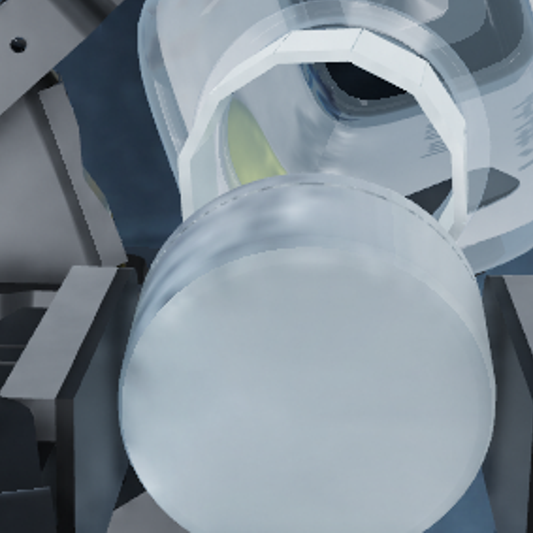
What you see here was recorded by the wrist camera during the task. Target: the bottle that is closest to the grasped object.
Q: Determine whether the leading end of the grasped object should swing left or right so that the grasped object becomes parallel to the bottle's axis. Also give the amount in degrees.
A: right, 8 degrees
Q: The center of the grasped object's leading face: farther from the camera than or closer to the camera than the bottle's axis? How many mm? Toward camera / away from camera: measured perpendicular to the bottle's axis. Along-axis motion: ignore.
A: farther, 15.1 mm
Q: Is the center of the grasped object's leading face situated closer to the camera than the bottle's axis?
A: no
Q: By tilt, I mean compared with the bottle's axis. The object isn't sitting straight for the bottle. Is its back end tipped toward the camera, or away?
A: Away
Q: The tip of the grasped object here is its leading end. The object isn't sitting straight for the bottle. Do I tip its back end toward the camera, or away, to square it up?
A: Toward
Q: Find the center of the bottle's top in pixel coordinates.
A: (321, 191)
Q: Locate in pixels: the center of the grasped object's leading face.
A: (311, 330)
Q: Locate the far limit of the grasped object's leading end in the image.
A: (258, 470)
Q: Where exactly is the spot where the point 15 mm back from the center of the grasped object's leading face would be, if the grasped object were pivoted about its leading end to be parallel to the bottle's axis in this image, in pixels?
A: (294, 384)
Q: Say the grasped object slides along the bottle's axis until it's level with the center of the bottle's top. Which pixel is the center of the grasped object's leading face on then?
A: (316, 316)
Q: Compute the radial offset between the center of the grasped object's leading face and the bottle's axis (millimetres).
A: 15.7 mm
